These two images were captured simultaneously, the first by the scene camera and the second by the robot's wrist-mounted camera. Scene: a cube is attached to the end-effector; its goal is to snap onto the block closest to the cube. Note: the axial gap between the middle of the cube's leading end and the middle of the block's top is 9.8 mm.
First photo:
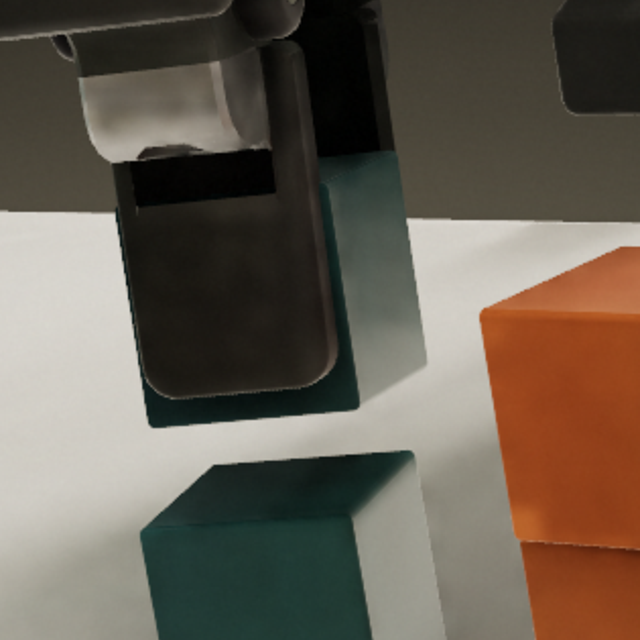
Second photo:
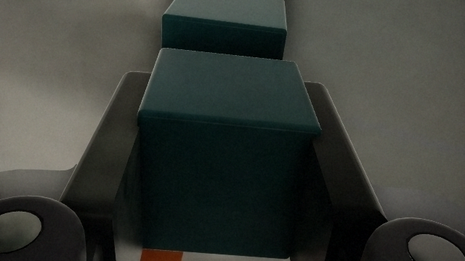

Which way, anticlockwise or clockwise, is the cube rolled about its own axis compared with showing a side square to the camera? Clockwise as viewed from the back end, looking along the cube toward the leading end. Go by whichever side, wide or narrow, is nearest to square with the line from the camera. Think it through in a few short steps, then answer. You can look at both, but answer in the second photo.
Across its leading end, its midline runs from (157, 107) to (285, 120)
Square to the camera, that would run from (158, 113) to (286, 114)
So it's rolled about 6° clockwise
Final answer: Clockwise

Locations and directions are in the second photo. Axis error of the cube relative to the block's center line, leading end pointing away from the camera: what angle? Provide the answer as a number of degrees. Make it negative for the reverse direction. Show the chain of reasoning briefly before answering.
If it were straight, the cube would be seen about 29° from end-on
It's seen about 28° from end-on
Its back end leans 29 - 28 = 1° nearer to the camera, so its leading end points further from the camera
Final answer: 1

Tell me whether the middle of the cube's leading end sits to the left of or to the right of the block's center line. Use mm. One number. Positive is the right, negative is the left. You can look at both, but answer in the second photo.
2.2

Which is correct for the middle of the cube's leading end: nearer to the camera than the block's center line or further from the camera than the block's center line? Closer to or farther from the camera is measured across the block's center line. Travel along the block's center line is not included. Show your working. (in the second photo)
The second photo: leading end at (222, 113), block at (218, 80)
The first photo: leading end at (290, 399), block at (277, 488)
Let g be the gap along the axis, d the offset away from the second photo's camera, and s the offset to the right in the second photo
s ≈ 2.2 mm
In the second photo it looks 6.3 mm out along the axis: 0.42 g + 0.91 d - 0.03 s = 6.3
In the first photo it looks 9.7 mm out along the axis: 0.97 g - 0.12 d + 0.23 s = 9.7
Solving: g = 9.8 mm, d = 2.5 mm
Final answer: Further

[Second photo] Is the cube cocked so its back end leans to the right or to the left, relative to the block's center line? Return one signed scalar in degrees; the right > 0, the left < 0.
5

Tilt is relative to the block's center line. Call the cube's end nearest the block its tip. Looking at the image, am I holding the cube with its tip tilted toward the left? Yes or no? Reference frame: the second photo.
Yes
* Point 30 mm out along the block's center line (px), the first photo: (233, 233)
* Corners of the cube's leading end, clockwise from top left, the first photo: (146, 430), (225, 387), (431, 367), (359, 411)
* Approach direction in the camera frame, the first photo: [0.17, 0.95, 0.25]
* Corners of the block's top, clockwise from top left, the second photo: (160, 13), (288, 29), (269, 138), (158, 124)
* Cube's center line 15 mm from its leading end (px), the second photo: (221, 155)
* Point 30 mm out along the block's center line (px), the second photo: (198, 159)
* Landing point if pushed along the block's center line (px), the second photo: (226, 92)
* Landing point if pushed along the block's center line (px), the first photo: (304, 481)

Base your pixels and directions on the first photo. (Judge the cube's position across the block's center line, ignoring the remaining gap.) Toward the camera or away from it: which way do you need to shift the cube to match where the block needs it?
Toward
